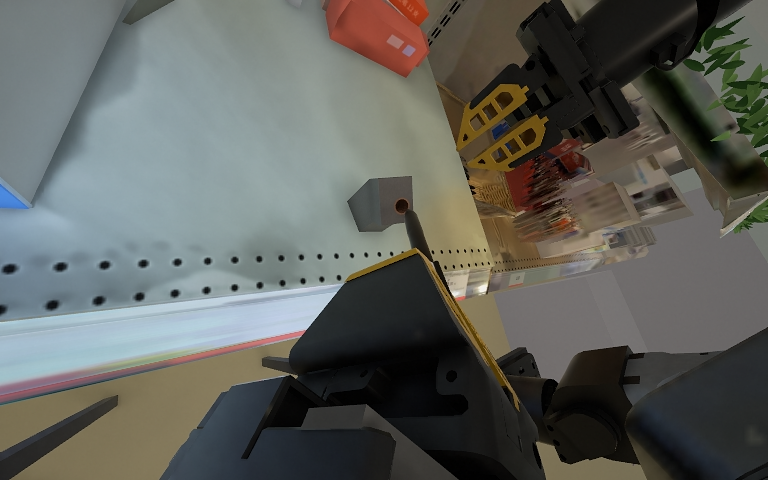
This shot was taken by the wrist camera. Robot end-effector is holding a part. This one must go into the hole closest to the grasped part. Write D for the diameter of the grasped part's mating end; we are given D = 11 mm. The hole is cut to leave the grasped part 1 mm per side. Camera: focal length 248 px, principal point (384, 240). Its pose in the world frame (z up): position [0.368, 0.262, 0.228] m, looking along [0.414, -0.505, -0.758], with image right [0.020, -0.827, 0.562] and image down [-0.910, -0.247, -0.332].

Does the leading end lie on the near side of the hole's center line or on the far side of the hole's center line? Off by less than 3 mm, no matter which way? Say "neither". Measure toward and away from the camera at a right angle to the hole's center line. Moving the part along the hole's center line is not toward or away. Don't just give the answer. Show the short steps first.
Leading end at (408, 210), hole at (401, 206)
Gap along the axis ≈ 18.8 mm
Pushed straight in, it lands at (400, 208)
Its miss has a component of 1.0 px to the near side
Scale that way ≈ 0.97 px/mm
Offset = 1.0 / 0.97 = 1.0 mm
So: neither
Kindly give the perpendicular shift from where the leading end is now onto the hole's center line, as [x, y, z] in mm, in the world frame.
[2.0, -0.7, 1.5]
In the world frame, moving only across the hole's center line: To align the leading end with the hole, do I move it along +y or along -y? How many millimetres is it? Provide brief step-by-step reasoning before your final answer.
Move toward the bottom of the picture ≈ -2.4 mm, along [-0.82, -0.12, -0.55]
Move to the far side ≈ 1.0 mm, along [0.02, -0.98, 0.19]
y: -2.4 × -0.12 + 1.0 × -0.98 = -0.7 mm
So: 0.7 mm -y
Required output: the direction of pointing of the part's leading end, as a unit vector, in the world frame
[0.77, -0.33, -0.54]
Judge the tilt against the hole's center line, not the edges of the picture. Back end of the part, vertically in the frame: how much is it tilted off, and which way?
17°, down
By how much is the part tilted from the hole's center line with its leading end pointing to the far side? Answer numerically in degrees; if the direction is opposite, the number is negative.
14
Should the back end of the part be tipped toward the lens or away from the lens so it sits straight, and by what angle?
Away from the lens, 14°
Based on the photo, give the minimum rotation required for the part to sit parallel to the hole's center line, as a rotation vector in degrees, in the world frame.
[11, 19, 4]
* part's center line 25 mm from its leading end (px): (411, 221)
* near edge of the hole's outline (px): (395, 204)
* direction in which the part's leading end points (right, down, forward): [-0.02, -0.44, 0.90]
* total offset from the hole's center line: 2.6 mm
